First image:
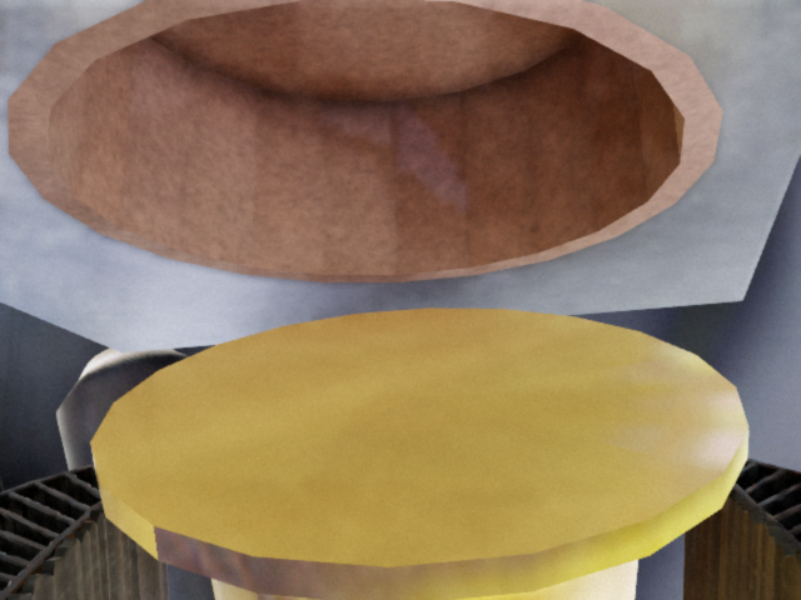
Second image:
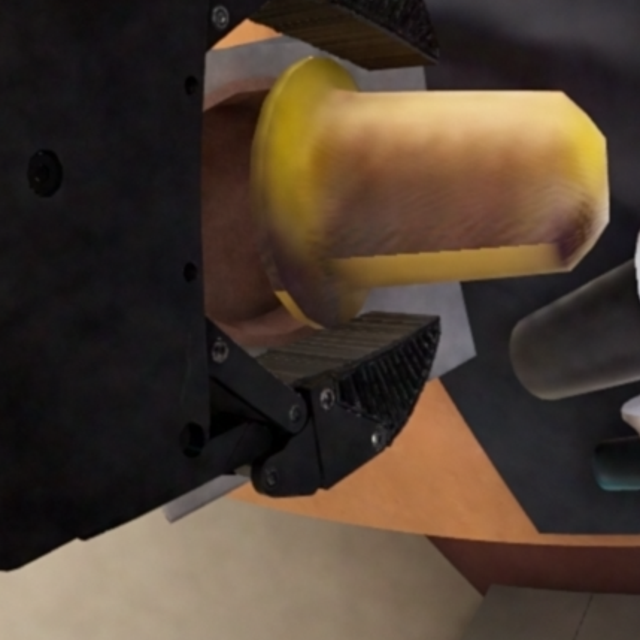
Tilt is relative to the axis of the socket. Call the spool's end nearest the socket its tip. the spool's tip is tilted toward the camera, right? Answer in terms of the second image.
yes
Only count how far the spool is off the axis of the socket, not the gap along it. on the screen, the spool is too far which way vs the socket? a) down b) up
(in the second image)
b
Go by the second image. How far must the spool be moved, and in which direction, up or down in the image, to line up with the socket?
5.5 mm down
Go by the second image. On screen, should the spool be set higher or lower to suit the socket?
lower
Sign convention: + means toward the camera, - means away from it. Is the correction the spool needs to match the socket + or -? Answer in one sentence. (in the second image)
The correction is +.
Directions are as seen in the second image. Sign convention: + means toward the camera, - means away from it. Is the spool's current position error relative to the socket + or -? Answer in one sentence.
The error is -.
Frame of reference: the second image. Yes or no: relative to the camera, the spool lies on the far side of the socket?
Yes
